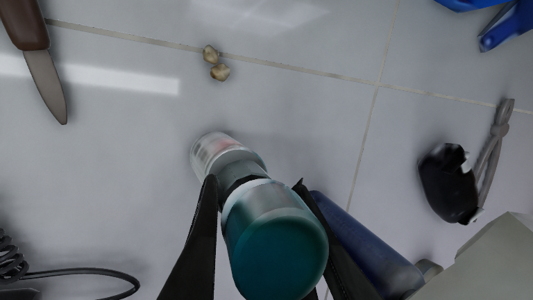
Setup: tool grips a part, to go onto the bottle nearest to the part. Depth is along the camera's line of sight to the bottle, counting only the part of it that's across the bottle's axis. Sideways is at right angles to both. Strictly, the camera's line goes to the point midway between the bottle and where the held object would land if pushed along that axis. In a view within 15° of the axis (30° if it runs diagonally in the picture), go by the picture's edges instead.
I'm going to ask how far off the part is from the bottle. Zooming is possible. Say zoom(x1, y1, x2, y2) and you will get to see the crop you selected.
zoom(180, 140, 340, 300)
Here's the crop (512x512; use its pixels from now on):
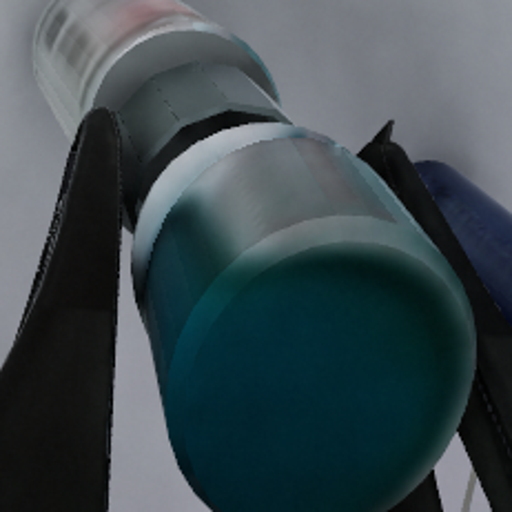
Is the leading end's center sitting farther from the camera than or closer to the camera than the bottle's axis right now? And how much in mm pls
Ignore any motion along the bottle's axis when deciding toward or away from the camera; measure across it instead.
0.6 mm farther
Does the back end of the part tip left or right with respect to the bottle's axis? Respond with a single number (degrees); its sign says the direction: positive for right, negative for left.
-7.0
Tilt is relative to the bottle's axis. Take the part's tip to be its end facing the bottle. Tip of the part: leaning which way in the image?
Right
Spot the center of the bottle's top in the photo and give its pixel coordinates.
(228,196)
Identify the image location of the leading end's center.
(264,272)
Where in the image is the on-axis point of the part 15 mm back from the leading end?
(291,349)
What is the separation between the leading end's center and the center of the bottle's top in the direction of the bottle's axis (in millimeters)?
19.5
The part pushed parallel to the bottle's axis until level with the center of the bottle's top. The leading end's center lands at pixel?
(223,202)
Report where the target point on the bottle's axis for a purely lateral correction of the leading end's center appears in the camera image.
(270,264)
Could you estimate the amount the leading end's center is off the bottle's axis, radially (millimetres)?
1.3
